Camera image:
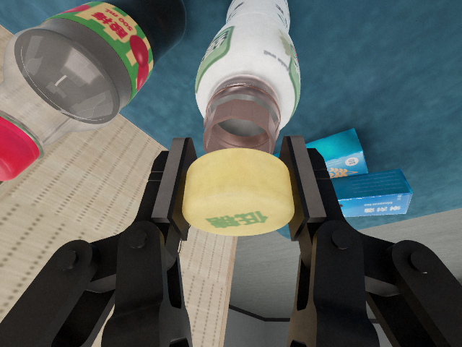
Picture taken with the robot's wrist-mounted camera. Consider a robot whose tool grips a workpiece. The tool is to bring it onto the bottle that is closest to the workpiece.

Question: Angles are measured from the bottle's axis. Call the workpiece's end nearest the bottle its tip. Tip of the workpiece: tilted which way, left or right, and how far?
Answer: 7° to the left

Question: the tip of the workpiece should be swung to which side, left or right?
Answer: right

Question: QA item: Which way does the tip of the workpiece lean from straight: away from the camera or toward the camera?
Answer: The tip leans 7° toward the camera.

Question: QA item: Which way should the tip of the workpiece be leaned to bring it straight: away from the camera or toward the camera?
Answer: The tip should be leaned 7° away from the camera.

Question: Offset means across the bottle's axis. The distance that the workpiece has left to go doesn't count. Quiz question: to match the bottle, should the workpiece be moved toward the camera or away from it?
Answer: Away from it

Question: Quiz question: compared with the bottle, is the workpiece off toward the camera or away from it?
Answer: Toward it

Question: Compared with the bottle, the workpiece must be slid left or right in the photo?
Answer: Left

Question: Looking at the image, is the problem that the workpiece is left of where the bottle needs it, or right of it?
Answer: It's right of it.

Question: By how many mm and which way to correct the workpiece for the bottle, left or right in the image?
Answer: 2.0 mm left
